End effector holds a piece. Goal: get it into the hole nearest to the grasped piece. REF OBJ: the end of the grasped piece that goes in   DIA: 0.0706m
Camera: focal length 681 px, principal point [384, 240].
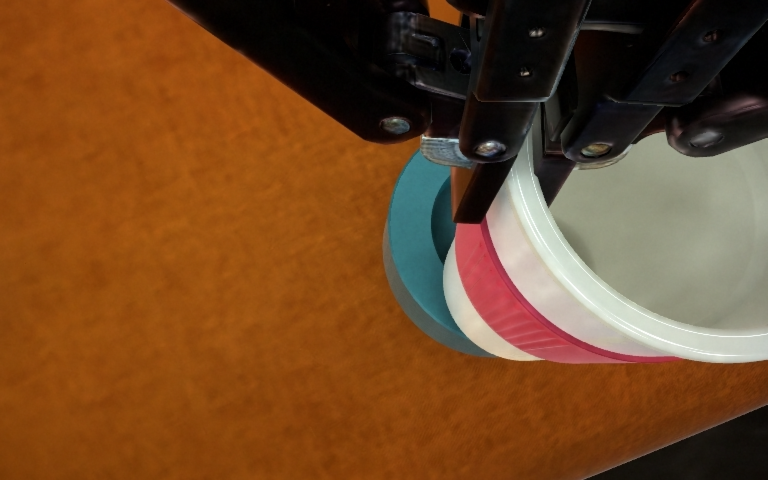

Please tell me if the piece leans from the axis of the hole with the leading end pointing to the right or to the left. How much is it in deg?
0 degrees
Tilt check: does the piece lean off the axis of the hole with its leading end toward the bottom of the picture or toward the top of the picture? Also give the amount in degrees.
1 degree up
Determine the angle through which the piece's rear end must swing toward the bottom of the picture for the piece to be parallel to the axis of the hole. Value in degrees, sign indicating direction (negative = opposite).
-1
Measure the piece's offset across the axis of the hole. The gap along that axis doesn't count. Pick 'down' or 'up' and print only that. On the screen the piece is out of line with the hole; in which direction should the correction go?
up
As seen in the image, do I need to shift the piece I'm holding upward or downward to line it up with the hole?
upward
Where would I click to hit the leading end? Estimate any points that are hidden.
[519, 282]
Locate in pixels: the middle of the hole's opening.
[509, 226]
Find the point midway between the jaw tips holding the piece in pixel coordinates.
[497, 184]
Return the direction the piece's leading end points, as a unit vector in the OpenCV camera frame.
[-0.06, 0.24, 0.97]
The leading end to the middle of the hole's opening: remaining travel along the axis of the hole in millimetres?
2.8 mm
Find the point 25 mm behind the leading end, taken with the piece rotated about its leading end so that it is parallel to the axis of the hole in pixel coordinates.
[535, 270]
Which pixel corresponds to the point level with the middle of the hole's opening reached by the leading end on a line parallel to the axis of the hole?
[517, 283]
